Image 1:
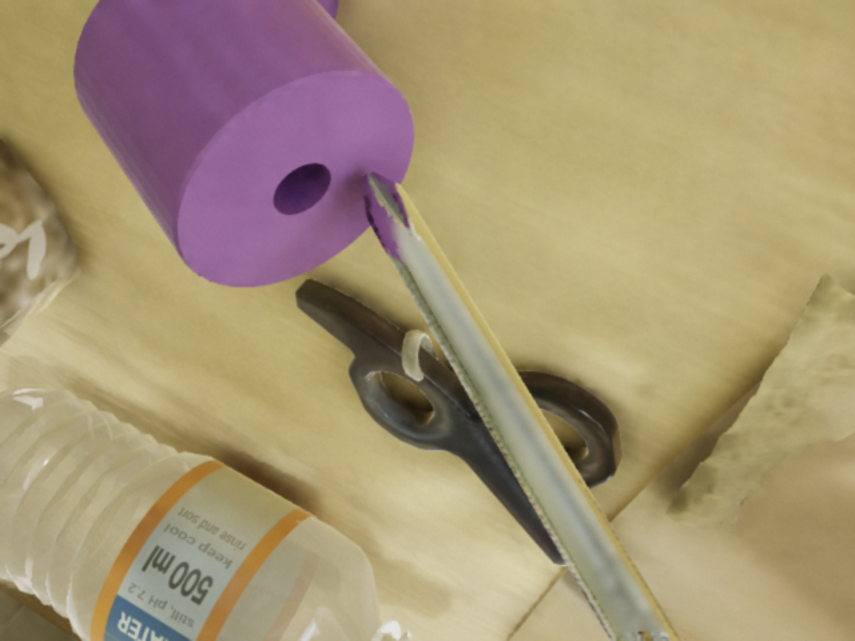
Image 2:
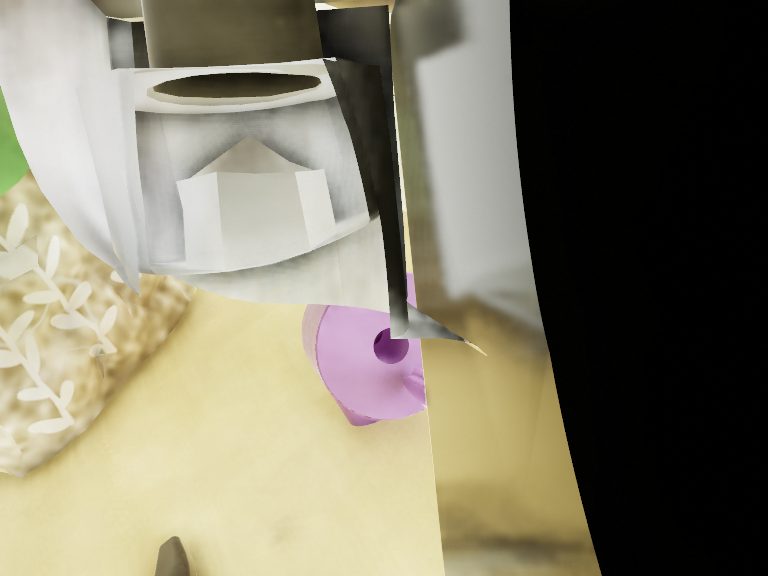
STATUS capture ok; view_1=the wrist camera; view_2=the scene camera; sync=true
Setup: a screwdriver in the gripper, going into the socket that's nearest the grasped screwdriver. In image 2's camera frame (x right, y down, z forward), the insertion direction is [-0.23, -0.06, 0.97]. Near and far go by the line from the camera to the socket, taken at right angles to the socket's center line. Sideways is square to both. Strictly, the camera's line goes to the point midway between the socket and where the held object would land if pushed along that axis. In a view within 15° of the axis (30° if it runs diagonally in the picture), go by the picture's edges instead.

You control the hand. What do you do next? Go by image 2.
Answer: Tilt the screwdriver's rear end 6.1 degrees right and 4.7 degrees down in the image, pivoting on its leading end. Shift the screwdriver 4.5 mm left and 7.4 mm up in the image. Then push it straight in.
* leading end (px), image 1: x=369, y=177
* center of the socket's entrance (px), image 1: x=302, y=189
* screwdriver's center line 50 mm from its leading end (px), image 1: x=570, y=514
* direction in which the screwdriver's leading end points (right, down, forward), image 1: [-0.45, -0.77, 0.45]
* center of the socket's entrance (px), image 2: x=391, y=345
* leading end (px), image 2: x=412, y=379
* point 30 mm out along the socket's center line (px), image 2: x=430, y=369
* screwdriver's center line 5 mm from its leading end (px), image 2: x=416, y=381
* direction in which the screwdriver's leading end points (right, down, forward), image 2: [-0.12, 0.02, 0.99]
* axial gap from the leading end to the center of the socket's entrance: 2.2 mm
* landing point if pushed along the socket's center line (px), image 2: x=410, y=377
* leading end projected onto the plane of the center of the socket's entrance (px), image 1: x=360, y=167
